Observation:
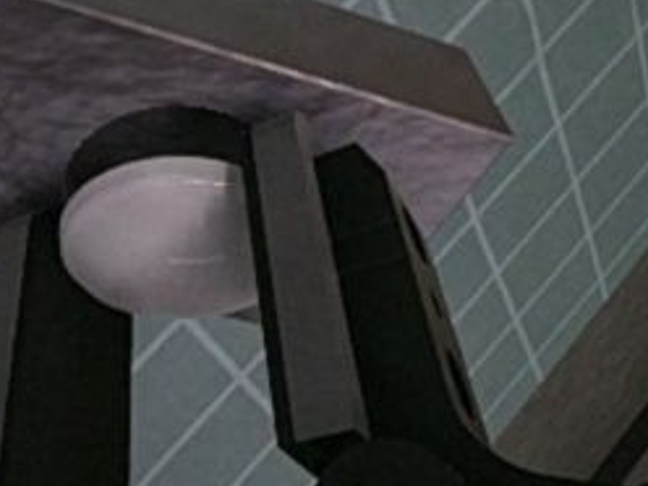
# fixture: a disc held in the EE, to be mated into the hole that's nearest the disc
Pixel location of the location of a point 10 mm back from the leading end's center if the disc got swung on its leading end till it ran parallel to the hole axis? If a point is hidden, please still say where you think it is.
(181, 263)
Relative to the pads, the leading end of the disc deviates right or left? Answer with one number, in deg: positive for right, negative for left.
0.3
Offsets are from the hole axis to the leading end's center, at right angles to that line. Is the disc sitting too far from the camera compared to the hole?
No
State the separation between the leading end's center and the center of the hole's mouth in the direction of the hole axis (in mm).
4.5 mm
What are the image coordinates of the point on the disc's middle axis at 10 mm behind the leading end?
(179, 269)
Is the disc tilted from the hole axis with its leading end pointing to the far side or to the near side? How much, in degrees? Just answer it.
Near side, 6.2°
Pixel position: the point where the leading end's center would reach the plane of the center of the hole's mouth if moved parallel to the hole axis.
(177, 179)
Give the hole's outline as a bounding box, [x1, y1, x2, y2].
[62, 105, 287, 268]
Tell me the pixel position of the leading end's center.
(178, 204)
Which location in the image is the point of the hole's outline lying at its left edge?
(63, 198)
